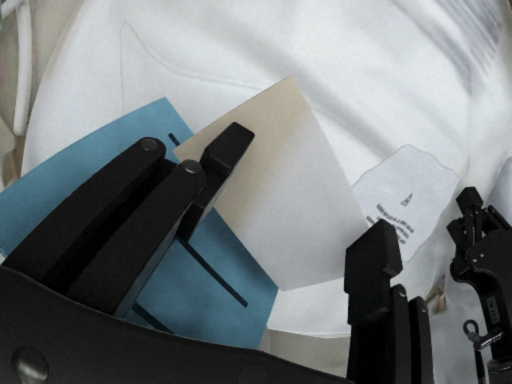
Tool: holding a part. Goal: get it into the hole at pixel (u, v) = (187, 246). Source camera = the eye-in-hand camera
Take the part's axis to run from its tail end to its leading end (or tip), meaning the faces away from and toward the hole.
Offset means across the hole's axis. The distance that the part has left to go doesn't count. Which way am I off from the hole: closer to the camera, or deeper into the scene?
Deeper into the scene.

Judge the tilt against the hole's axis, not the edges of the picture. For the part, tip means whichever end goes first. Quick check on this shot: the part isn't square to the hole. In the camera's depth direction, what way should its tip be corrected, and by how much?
Away from the camera, 6.5°

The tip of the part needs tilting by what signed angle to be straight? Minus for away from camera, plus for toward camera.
-6.5°
